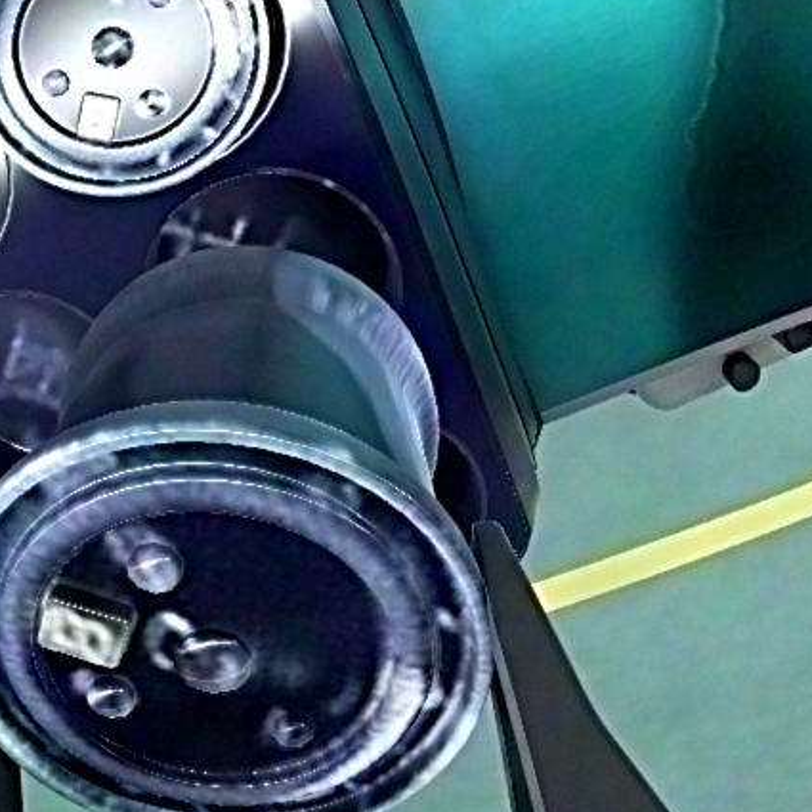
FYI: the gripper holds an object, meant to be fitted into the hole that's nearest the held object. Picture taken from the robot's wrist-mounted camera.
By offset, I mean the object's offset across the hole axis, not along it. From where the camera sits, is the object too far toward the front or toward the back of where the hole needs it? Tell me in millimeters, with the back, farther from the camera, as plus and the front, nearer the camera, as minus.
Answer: -5.4 mm

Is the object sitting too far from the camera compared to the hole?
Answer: No

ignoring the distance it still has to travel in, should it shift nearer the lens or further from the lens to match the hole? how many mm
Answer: further from the lens, 5.4 mm
